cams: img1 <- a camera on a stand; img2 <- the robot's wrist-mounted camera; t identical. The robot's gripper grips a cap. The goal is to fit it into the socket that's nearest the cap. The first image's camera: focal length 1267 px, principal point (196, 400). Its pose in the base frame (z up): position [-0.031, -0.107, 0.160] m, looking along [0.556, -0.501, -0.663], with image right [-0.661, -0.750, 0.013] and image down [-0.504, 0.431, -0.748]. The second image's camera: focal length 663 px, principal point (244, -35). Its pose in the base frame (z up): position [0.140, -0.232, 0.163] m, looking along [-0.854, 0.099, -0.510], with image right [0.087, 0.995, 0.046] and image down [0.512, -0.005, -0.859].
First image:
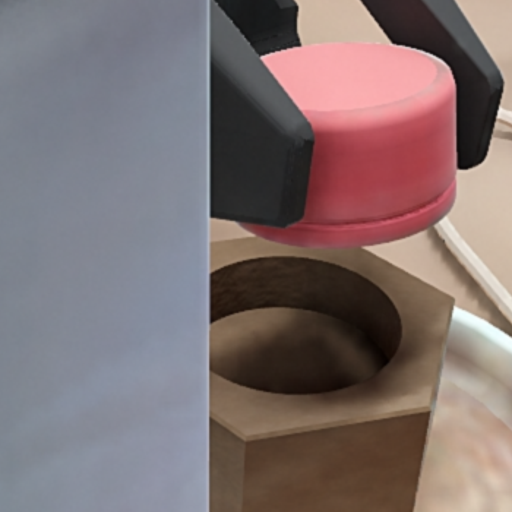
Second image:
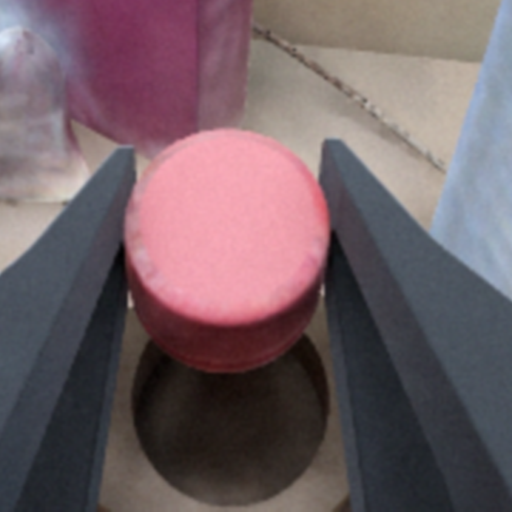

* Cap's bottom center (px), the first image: (339, 198)
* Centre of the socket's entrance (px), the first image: (289, 320)
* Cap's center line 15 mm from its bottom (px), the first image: (337, 96)
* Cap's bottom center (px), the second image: (225, 266)
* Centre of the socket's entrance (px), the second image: (231, 388)
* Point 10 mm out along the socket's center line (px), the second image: (233, 356)
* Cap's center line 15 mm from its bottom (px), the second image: (227, 221)
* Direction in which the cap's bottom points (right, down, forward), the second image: [-0.04, 0.76, 0.65]
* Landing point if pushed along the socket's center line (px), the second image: (221, 351)
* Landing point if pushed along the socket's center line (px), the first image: (325, 337)
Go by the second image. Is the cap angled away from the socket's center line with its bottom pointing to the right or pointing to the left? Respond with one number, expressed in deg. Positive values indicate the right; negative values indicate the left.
0
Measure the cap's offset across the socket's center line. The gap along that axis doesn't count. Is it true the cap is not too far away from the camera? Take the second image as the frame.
No
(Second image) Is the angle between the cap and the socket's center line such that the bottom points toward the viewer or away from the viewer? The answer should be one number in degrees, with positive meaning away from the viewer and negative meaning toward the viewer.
10
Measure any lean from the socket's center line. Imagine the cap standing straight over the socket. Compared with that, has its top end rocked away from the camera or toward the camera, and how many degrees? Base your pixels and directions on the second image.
Toward the camera, 10 degrees.
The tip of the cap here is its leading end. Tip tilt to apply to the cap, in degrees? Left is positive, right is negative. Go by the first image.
+6°
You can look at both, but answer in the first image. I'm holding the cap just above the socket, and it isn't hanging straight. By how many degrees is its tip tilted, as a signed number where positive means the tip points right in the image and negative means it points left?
6°
